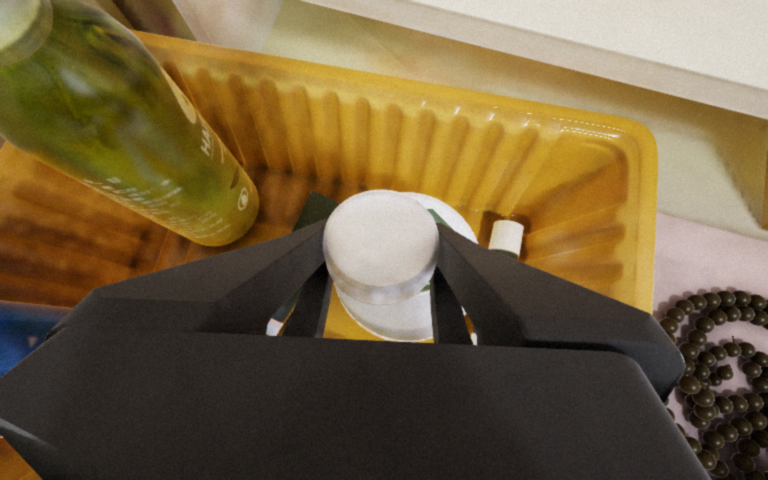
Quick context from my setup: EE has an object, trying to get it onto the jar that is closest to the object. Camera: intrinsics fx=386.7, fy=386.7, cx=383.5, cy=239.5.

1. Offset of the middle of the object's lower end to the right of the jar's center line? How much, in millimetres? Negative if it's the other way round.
-12

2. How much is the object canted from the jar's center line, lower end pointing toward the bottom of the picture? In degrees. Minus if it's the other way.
+16

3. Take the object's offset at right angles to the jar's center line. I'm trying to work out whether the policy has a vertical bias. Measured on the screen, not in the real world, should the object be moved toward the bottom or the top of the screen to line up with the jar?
Top

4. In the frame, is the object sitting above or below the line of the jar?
Below
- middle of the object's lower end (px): (381, 252)
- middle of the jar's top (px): (416, 244)
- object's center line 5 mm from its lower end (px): (381, 243)
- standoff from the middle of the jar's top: 15 mm
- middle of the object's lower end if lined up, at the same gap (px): (421, 230)
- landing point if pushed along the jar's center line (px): (381, 263)
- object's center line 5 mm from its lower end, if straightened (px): (381, 248)
